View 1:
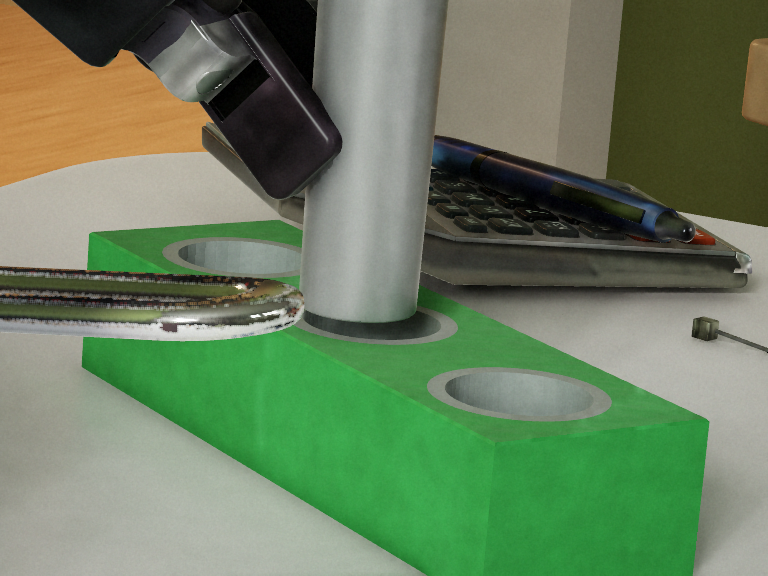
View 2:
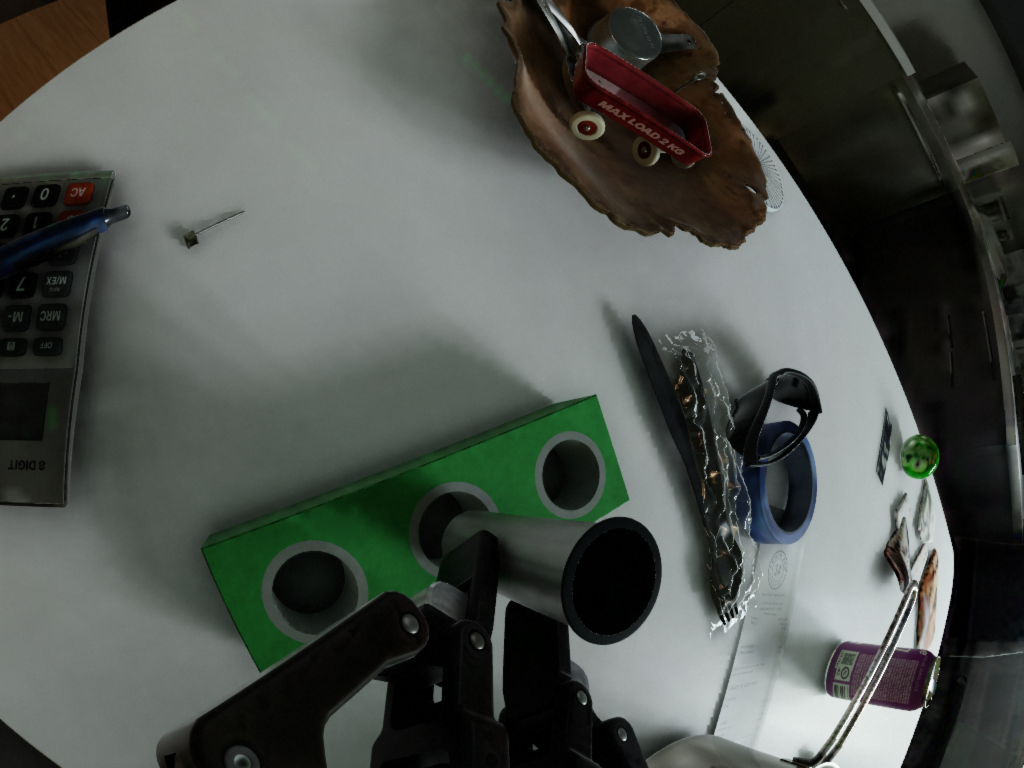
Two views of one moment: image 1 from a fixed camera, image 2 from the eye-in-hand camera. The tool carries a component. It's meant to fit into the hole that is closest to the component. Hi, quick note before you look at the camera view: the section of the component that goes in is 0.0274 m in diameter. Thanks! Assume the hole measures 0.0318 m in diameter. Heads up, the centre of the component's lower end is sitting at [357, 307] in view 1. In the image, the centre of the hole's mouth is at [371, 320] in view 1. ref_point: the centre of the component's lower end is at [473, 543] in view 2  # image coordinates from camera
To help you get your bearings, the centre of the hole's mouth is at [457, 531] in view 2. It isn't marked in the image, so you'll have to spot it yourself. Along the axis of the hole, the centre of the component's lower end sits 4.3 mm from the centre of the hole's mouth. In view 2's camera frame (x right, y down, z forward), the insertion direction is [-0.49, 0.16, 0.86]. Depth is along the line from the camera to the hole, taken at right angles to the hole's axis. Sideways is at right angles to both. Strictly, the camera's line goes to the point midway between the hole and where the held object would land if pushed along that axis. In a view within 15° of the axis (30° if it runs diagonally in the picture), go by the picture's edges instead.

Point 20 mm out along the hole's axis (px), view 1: [378, 235]
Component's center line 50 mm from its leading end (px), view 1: [375, 90]
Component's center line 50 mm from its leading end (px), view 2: [545, 564]
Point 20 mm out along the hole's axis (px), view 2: [479, 538]
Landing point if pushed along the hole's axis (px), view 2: [468, 542]
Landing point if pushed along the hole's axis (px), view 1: [355, 325]

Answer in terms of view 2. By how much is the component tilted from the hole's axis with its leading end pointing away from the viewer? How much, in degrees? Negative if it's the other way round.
0

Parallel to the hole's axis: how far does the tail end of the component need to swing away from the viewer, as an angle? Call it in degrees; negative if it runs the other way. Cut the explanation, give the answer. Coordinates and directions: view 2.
0

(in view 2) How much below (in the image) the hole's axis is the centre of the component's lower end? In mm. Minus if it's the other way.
2.8

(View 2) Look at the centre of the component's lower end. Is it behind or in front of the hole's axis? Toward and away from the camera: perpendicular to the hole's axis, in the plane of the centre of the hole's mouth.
Behind
